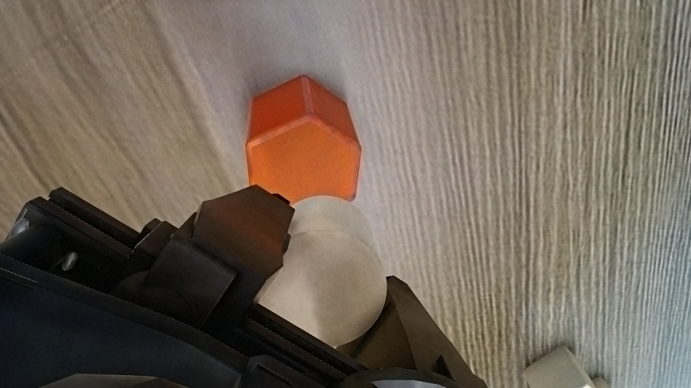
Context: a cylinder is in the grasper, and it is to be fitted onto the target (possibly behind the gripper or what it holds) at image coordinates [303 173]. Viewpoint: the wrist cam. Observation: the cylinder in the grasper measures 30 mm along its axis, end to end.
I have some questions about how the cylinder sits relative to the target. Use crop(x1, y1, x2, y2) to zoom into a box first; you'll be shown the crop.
crop(110, 38, 460, 388)
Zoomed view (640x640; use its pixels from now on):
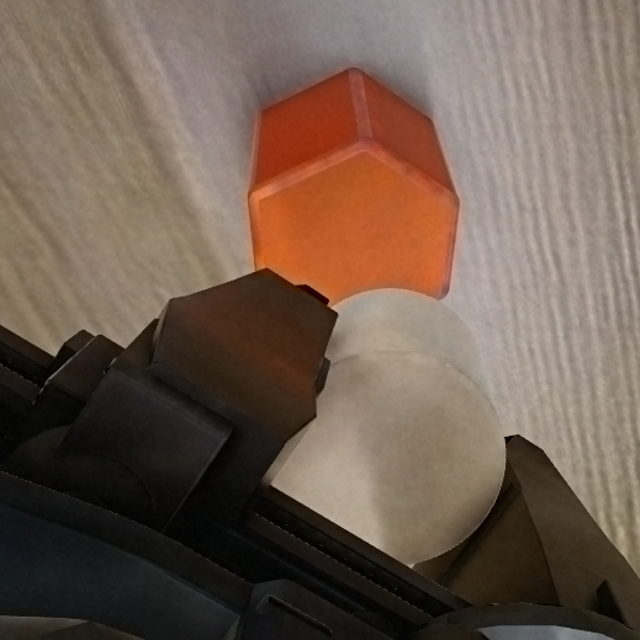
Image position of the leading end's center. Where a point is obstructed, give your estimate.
[389, 379]
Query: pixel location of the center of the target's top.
[353, 248]
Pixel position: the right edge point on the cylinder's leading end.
[484, 368]
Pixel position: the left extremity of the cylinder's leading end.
[295, 389]
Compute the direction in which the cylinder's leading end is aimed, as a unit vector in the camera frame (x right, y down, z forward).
[-0.05, -0.24, 0.97]
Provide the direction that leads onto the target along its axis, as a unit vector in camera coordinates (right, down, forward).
[-0.12, -0.52, 0.84]
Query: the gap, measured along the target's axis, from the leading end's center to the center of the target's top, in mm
36 mm
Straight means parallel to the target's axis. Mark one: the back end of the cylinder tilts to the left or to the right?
left
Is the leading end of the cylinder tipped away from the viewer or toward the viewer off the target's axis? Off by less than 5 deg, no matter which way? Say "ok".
away
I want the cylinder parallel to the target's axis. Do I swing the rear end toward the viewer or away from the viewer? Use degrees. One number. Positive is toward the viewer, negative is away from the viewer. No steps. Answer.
-18.0
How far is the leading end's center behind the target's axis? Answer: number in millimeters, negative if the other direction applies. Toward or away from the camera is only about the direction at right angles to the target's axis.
3
